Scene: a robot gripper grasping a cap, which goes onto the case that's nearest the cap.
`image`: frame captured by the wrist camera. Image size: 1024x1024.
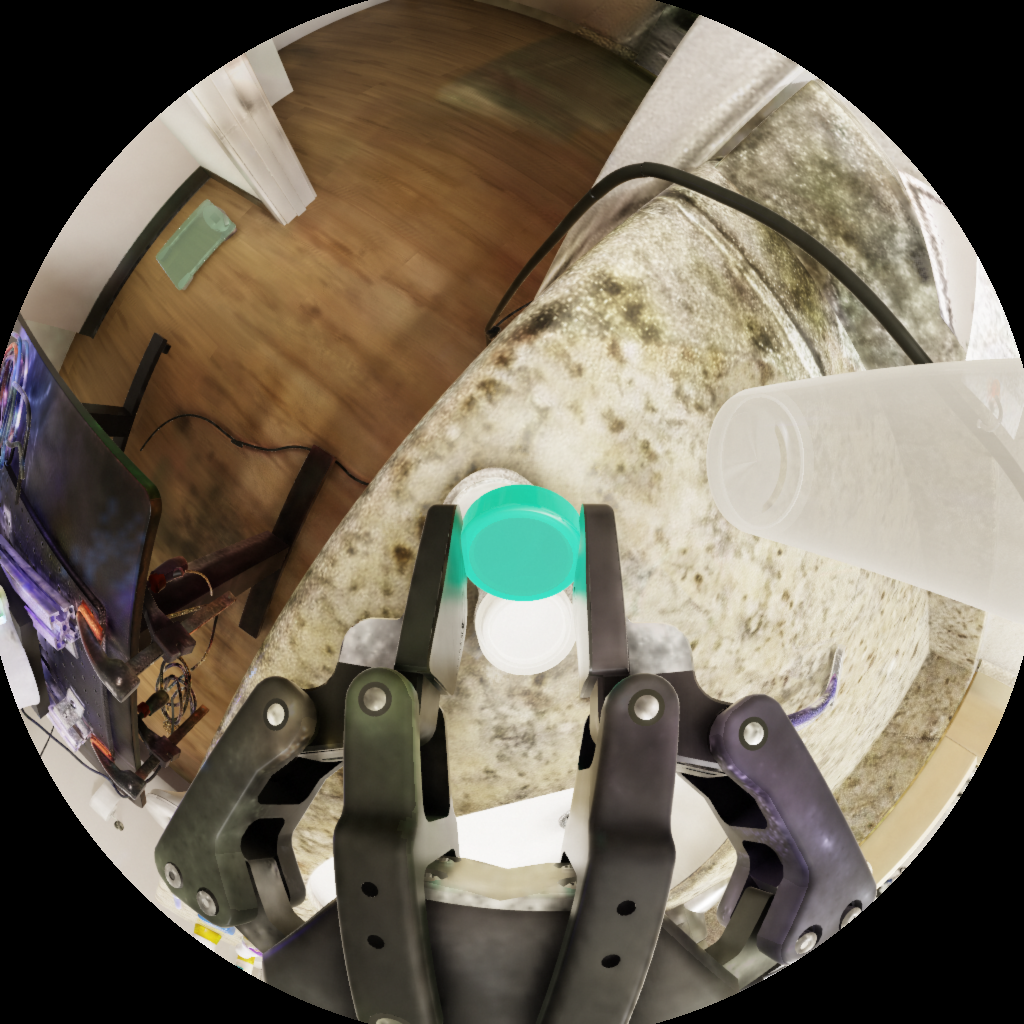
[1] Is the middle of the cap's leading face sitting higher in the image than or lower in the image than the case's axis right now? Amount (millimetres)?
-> 0.7 mm lower

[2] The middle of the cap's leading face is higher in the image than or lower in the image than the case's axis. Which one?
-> lower

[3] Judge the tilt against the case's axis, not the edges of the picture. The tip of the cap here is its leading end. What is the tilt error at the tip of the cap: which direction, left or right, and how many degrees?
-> Right, 11°

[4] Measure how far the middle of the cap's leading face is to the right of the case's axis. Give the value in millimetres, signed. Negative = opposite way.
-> 5.6

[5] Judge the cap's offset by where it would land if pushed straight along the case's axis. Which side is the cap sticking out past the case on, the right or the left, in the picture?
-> right

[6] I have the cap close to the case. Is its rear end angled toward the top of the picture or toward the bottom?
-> Bottom

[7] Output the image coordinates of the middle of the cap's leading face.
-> (522, 537)

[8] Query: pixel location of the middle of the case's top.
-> (496, 528)

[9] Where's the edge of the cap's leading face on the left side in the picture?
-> (461, 532)

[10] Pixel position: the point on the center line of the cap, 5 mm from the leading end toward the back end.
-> (521, 550)

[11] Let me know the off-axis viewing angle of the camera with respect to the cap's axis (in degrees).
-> 38

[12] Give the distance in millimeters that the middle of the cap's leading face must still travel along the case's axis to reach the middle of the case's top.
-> Can't tell exactly from nearly end-on: probably 1 to 12 mm. A side view would settle it.

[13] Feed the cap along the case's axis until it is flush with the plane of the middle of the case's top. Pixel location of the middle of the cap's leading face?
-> (516, 530)
